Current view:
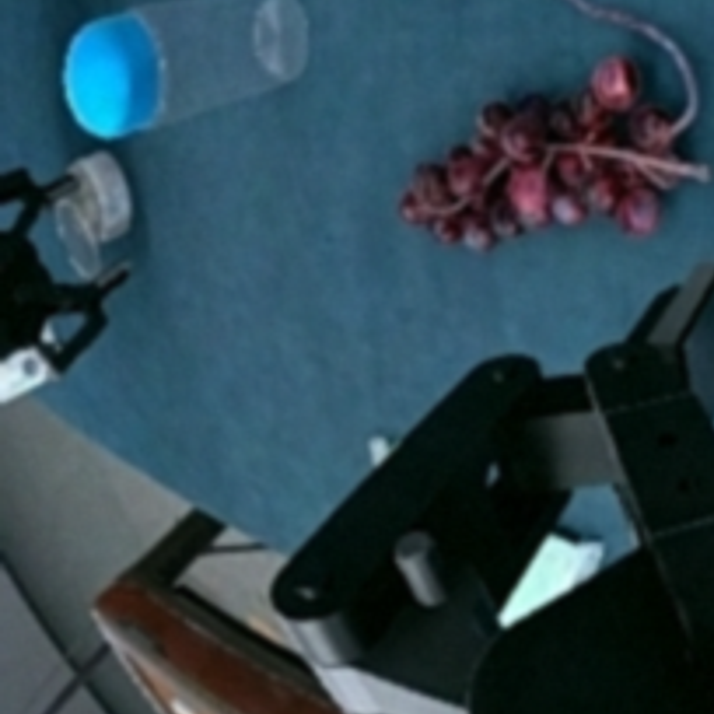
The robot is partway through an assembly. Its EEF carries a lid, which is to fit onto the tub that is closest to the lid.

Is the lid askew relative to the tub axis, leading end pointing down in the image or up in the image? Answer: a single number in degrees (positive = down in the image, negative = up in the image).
-6
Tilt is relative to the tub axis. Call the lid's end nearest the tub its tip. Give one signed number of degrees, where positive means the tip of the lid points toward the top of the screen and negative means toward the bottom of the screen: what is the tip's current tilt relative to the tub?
6
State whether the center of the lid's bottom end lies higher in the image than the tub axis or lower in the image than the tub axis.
lower
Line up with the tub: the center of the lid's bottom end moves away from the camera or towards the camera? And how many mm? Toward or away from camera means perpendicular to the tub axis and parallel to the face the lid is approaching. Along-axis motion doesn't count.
Can't tell exactly from this view: somewhere between 2.0 mm away and 30.0 mm away. I'd look again from closer, or from another side.
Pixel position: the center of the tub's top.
[80, 205]
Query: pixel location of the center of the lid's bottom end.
[88, 233]
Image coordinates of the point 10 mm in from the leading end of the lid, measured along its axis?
[78, 239]
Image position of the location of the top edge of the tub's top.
[69, 168]
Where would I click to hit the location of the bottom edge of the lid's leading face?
[106, 273]
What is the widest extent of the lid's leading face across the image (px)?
87
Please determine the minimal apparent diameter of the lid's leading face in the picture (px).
29
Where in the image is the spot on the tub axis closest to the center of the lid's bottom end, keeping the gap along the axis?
[74, 208]
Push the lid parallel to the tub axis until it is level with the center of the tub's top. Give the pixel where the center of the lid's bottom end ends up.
[94, 230]
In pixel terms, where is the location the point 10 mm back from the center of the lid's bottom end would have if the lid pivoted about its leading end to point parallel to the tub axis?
[78, 238]
